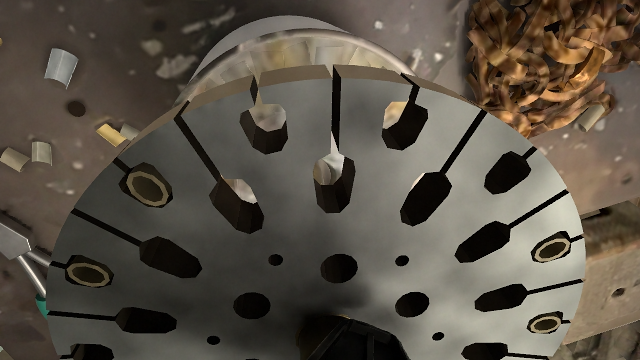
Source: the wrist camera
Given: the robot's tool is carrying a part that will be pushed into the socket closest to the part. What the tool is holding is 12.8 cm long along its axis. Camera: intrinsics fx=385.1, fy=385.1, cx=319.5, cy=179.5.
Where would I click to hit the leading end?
(307, 173)

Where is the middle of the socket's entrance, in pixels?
(308, 180)

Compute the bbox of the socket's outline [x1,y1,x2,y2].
[281, 155, 335, 204]

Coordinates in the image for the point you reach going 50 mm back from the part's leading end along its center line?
(316, 239)

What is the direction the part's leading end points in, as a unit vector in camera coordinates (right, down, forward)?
[-0.09, -0.46, 0.88]

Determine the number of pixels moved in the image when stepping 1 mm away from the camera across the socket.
1.9

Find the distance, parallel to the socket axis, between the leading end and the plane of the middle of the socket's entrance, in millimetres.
3.3 mm

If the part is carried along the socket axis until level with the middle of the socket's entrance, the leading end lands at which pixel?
(306, 170)

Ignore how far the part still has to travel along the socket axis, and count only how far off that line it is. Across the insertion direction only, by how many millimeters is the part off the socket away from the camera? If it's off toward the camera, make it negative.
-5.6 mm

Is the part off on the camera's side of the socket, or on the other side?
the camera's side

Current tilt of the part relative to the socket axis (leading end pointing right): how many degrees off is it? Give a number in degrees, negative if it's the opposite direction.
+4

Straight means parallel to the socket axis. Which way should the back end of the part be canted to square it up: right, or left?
It should be canted right.
